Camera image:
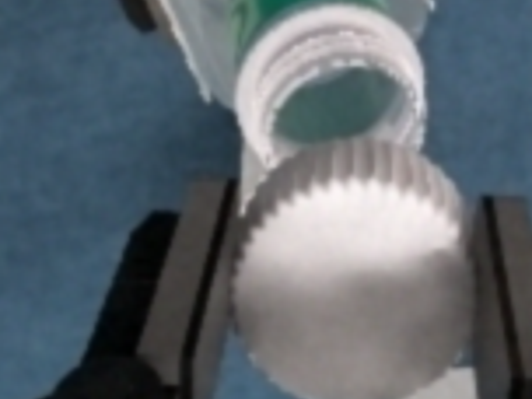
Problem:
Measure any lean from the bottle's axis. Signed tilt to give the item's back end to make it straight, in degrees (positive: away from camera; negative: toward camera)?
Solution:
+10°
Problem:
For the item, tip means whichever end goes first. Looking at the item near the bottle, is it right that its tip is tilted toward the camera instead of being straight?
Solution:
No
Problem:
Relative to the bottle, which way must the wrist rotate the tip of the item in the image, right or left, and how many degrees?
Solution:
Left, 9 degrees
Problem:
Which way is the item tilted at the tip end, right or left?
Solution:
Right
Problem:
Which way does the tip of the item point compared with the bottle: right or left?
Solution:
Right
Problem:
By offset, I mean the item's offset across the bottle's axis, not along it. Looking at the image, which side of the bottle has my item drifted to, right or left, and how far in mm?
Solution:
Left, 3.8 mm
